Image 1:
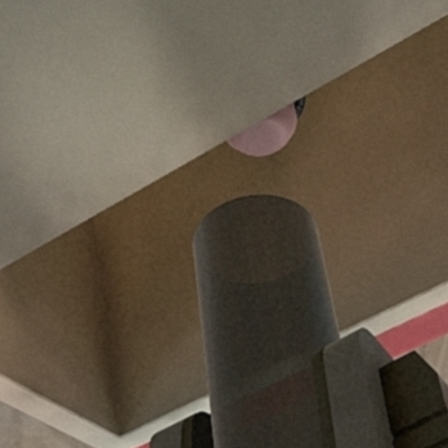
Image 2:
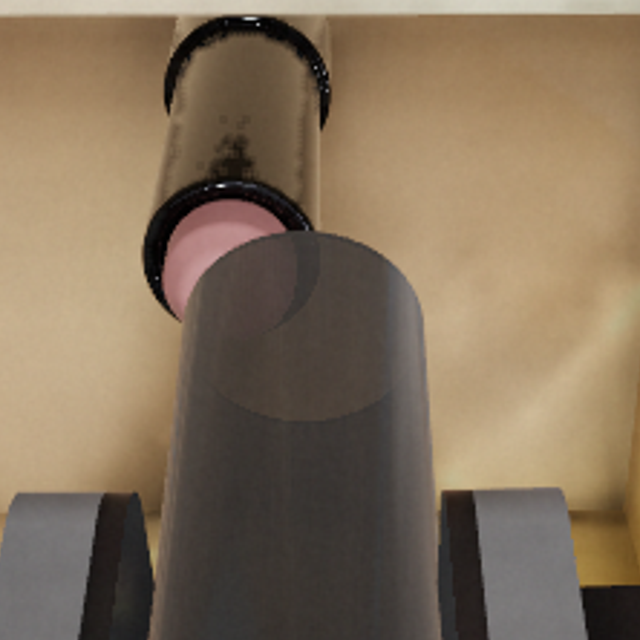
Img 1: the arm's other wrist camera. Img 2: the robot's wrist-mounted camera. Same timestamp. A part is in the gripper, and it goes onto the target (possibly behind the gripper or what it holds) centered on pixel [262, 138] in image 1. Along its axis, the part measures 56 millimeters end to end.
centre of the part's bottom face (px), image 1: (256, 241)
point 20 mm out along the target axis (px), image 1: (286, 240)
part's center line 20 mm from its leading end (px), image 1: (272, 344)
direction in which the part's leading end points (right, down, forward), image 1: [-0.16, -0.74, 0.66]
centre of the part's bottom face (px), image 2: (303, 331)
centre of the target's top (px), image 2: (227, 298)
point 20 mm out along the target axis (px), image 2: (217, 424)
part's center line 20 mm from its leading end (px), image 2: (299, 508)
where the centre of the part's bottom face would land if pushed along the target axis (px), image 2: (303, 251)
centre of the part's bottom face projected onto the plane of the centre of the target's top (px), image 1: (241, 173)
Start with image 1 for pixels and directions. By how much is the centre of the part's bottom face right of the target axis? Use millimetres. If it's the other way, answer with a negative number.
-4
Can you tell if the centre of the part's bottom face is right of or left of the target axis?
left
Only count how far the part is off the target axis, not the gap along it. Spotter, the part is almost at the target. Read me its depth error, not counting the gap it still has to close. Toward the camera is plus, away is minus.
-7 mm
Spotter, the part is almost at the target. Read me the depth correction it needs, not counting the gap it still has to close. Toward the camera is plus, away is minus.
+7 mm
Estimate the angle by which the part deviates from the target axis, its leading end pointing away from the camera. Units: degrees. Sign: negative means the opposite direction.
+7
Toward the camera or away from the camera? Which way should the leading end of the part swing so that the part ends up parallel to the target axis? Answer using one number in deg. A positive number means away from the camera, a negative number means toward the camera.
-7
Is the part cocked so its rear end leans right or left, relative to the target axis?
left
